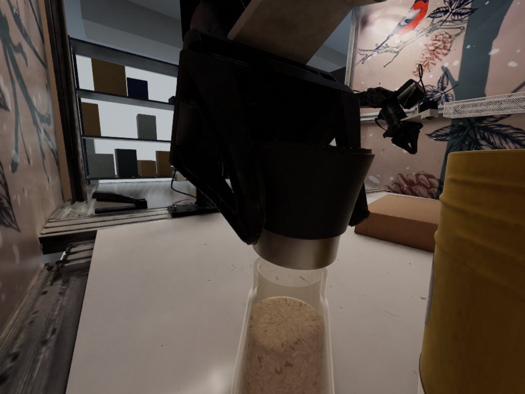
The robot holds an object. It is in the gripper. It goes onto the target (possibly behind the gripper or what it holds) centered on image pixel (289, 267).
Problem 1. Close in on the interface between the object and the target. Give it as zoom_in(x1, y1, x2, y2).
zoom_in(150, 60, 390, 300)
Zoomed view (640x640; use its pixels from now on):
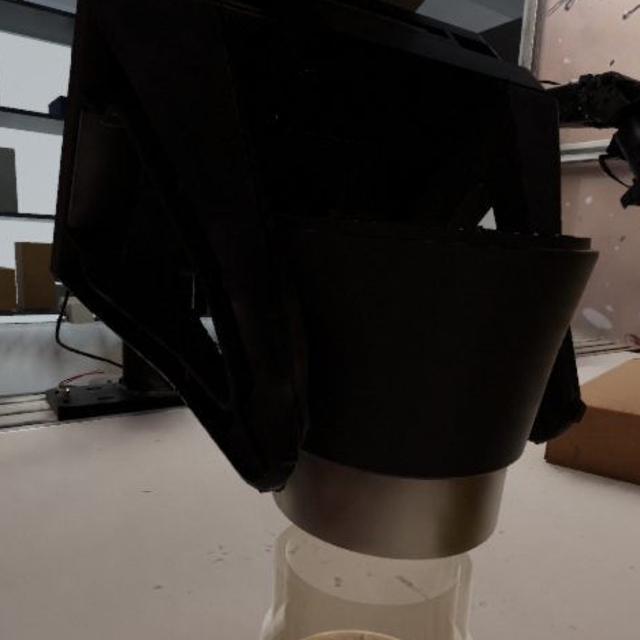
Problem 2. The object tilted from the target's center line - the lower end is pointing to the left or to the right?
Left
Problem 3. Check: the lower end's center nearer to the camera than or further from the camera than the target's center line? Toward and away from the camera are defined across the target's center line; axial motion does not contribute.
Further
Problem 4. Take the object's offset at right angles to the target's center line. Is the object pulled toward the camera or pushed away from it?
pushed
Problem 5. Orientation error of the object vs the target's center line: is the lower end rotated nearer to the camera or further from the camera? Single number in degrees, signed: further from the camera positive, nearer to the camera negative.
4.1
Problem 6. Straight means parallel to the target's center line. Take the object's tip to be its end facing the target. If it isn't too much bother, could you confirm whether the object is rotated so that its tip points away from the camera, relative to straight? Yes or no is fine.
Yes
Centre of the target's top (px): (371, 553)
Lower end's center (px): (381, 494)
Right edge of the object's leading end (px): (495, 511)
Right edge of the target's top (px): (473, 564)
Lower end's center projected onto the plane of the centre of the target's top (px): (378, 538)
